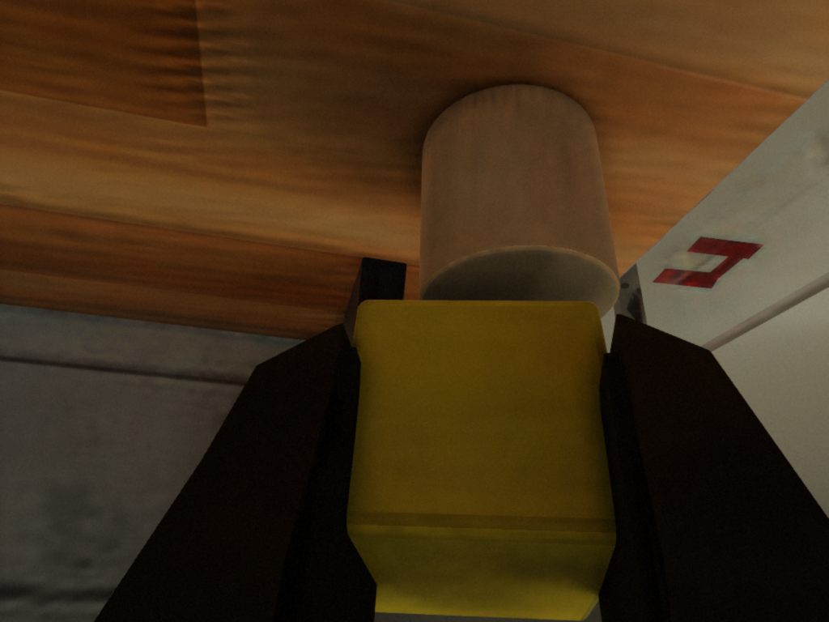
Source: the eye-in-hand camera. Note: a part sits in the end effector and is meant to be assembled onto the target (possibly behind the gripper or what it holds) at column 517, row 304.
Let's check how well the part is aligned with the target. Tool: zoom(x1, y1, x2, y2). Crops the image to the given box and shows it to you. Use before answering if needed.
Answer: zoom(270, 132, 760, 622)
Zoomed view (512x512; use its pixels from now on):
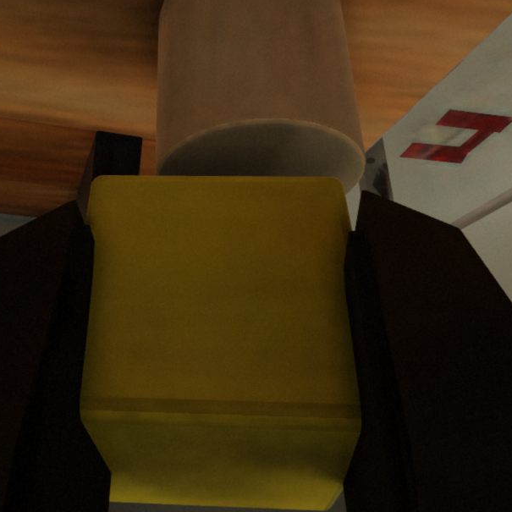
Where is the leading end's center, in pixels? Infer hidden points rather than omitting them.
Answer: (212,245)
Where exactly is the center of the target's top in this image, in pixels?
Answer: (258,180)
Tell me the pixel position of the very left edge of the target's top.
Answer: (155,184)
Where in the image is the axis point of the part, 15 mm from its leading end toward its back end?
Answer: (213,349)
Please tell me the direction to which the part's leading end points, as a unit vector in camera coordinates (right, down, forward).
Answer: [0.05, -0.76, 0.65]
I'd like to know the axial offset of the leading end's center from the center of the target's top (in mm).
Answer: 9.4
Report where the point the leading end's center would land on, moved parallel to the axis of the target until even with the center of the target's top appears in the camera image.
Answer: (210,183)
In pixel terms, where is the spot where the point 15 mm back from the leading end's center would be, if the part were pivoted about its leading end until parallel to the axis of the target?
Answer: (214,358)
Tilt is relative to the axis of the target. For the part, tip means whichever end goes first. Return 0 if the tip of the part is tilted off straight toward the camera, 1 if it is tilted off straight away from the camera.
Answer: 1
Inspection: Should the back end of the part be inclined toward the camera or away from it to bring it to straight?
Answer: The back end should be inclined 12° away from the camera.
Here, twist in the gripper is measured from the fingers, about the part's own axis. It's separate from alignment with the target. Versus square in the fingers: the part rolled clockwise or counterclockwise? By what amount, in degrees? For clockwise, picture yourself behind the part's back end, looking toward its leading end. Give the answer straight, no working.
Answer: 5° clockwise
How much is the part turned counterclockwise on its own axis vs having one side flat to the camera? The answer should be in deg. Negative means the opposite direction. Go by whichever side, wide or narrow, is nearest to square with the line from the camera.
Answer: -2
